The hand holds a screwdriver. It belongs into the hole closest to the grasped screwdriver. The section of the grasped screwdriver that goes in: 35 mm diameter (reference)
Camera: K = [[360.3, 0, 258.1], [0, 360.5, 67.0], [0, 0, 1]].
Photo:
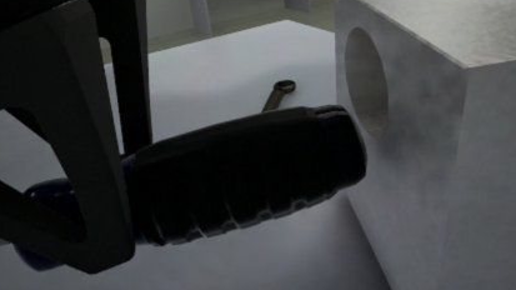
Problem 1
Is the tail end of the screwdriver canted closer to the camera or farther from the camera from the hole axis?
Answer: Farther
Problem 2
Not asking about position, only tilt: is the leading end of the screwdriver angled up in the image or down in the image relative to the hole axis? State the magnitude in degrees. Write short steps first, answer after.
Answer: Leading end at (359, 138)
50 mm back along its center line: (217, 177)
If it were straight, that would be at (213, 164)
The difference has a component of 14.8 px down in the image
At about 3.07 px/mm, that's 14.8 / 3.07 = 4.8 mm
Its tail end leans asin(4.8 / 50) = 6° that way, so its leading end points up in the image
Final answer: 6 deg up
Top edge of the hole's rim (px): (352, 29)
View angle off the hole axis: 71 deg
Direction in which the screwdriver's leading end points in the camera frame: [0.97, -0.26, 0.01]
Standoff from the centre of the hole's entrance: 6.2 mm
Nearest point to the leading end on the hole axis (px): (346, 84)
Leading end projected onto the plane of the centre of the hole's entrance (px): (376, 135)
